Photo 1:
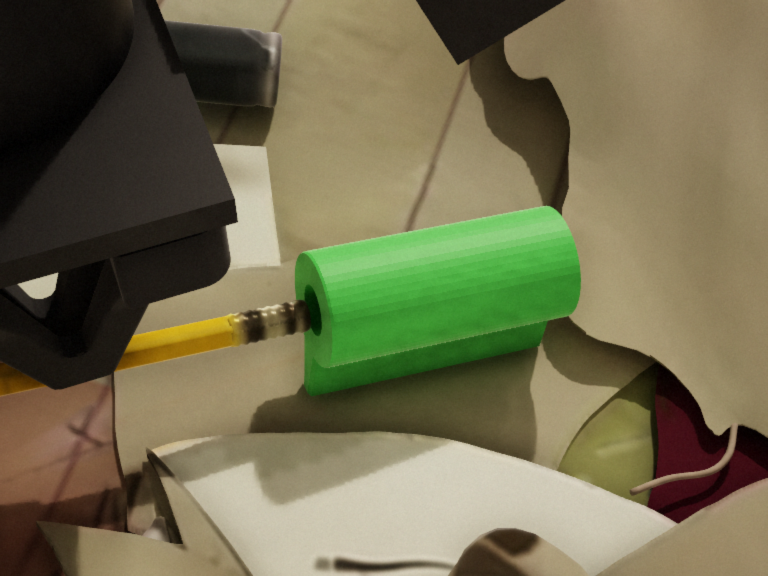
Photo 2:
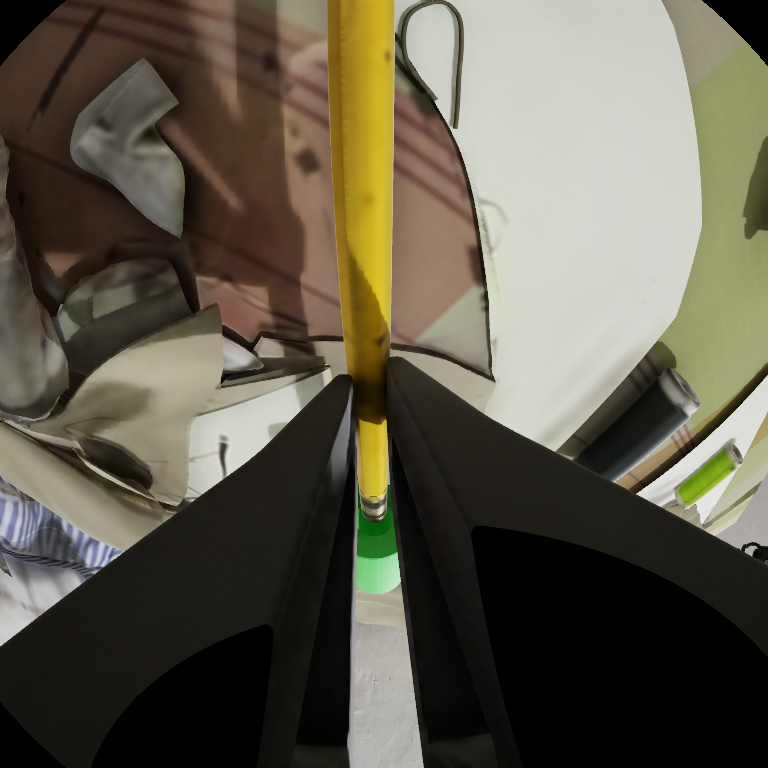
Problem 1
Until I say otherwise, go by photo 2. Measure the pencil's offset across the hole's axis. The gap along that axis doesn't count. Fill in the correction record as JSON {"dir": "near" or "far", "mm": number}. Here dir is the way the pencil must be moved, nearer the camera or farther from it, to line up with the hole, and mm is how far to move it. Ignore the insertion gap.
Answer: {"dir": "near", "mm": 1.5}
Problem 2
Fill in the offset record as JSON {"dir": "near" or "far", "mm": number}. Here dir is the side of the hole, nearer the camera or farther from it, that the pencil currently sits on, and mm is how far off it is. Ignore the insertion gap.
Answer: {"dir": "far", "mm": 1.5}
